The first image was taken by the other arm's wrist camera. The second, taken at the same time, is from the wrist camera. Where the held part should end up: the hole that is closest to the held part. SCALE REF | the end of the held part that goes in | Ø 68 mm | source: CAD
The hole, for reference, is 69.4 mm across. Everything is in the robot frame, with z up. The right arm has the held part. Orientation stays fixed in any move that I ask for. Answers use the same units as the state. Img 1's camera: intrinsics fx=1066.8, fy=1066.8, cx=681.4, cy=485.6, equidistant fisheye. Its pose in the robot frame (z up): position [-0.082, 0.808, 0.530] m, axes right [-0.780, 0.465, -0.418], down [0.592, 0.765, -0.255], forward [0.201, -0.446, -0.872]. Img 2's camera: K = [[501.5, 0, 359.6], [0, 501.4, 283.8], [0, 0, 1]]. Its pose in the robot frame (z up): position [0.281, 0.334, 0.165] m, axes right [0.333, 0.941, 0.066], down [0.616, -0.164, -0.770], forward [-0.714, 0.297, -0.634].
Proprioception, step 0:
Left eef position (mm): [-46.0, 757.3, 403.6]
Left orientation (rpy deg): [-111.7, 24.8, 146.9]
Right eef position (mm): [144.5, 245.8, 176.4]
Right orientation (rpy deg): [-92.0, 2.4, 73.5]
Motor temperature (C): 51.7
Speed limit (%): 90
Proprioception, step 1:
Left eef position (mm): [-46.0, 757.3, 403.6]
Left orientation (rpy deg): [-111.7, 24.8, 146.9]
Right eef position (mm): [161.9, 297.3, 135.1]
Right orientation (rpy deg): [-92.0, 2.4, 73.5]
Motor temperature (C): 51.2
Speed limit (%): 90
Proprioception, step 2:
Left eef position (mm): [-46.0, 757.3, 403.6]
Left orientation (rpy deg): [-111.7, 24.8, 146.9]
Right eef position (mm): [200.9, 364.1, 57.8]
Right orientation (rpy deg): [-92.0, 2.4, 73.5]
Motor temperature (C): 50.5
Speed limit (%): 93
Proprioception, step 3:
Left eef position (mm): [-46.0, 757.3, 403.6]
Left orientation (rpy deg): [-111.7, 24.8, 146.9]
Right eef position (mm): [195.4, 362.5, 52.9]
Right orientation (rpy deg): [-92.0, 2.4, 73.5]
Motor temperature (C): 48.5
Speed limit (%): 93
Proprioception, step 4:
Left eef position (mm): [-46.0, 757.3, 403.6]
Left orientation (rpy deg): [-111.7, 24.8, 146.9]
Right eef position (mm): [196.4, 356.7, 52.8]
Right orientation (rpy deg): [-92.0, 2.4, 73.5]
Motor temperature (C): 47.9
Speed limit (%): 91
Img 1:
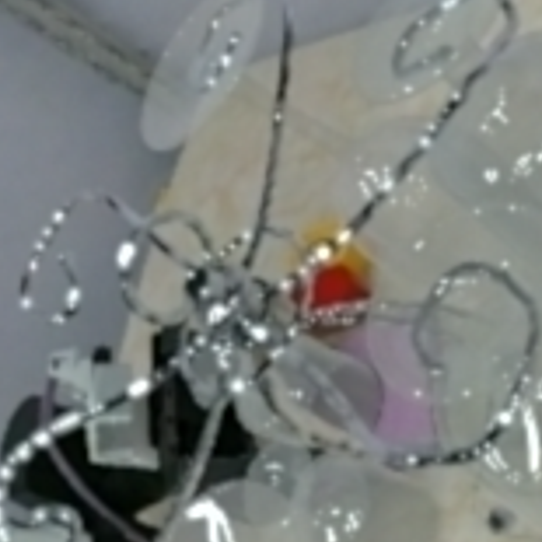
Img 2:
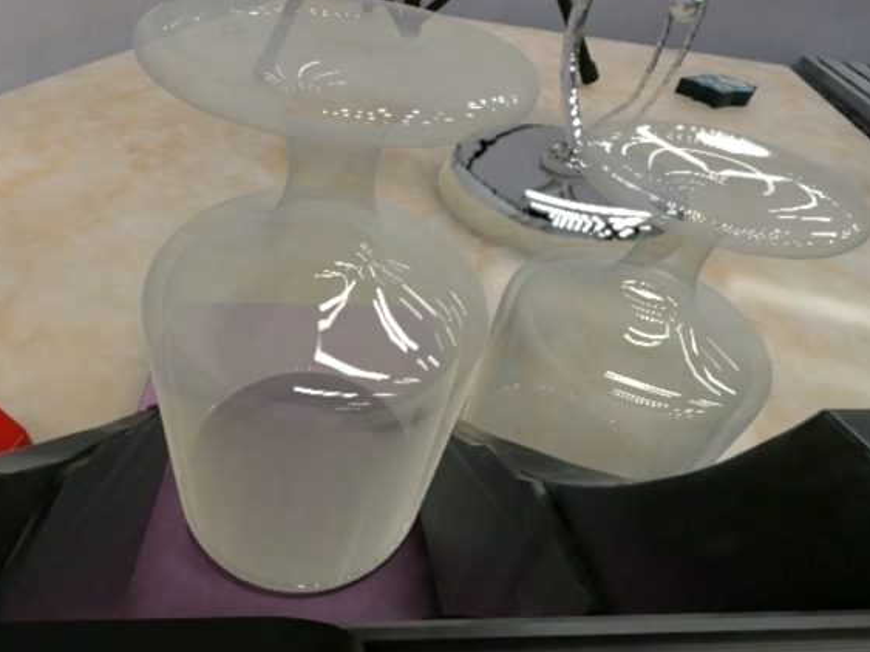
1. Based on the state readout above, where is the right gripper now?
[196.4, 356.7, 52.8]
